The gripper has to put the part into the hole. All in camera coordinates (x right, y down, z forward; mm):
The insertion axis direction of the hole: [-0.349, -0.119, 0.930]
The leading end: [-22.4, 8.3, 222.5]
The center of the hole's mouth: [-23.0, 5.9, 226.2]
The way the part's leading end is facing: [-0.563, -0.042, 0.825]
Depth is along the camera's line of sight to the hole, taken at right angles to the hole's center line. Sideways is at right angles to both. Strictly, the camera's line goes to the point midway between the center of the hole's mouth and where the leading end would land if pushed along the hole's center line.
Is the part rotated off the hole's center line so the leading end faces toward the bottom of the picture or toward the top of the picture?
down
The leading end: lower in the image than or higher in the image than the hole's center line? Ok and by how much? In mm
lower, 2.0 mm
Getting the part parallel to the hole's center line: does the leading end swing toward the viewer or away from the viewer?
away
